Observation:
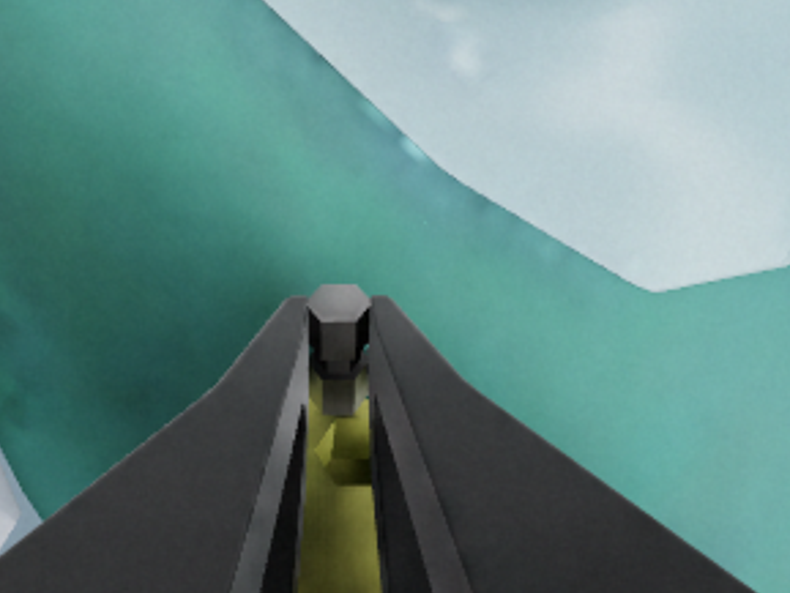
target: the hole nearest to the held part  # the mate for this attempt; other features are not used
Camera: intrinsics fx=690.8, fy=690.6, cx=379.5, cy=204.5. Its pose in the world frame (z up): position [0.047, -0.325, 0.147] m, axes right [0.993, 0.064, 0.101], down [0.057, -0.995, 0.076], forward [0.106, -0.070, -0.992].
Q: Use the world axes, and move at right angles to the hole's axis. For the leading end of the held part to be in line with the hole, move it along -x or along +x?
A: +x
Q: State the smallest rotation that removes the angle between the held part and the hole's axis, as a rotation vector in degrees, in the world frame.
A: [8, 2, -3]
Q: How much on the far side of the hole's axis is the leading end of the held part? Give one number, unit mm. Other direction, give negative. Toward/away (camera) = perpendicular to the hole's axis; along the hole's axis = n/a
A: +6
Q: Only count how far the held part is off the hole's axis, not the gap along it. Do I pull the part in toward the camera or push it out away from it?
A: Pull it in toward the camera, 6 mm.
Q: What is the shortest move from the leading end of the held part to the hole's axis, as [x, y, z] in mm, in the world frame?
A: [3.3, -3.7, 5.3]
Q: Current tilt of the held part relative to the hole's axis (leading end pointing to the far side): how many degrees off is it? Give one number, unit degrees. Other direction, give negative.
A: -8
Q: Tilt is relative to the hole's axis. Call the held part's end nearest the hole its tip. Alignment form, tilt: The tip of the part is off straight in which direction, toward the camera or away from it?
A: The tip is off straight by 8° toward the camera.
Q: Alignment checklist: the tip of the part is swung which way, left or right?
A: right
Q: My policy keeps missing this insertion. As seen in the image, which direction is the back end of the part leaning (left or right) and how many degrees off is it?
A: Left, 5 degrees
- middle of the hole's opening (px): (356, 450)
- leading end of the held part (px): (337, 396)
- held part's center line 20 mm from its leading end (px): (338, 298)
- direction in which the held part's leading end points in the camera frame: [-0.04, 0.86, 0.51]
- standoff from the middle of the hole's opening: 5 mm
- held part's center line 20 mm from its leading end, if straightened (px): (348, 312)
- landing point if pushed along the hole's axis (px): (335, 415)
